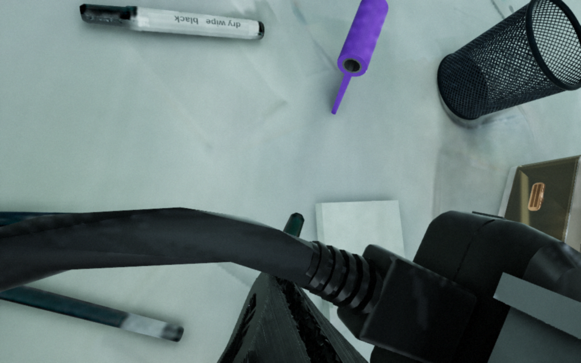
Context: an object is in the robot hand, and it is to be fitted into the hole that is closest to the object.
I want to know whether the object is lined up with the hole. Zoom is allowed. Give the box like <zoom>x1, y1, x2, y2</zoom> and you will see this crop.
<zoom>210, 0, 510, 300</zoom>
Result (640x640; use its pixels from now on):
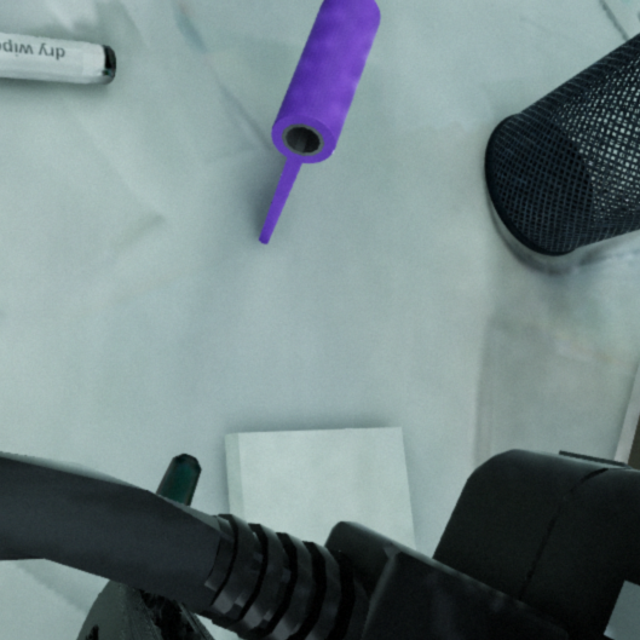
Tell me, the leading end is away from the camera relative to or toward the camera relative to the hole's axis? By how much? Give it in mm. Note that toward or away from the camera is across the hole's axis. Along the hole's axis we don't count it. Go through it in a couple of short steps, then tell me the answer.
Leading end at [189, 456], hole at [302, 140]
Gap along the axis ≈ 110.4 mm
Pushed straight in, it lands at [312, 128]
Its miss has a component of 14.0 px toward the camera
Scale that way ≈ 2.29 px/mm
Offset = 14.0 / 2.29 = 6.1 mm
Answer: 6.1 mm toward
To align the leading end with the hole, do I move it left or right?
left
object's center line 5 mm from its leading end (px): [182, 474]
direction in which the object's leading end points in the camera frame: [0.36, -0.88, 0.30]
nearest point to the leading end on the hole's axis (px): [182, 458]
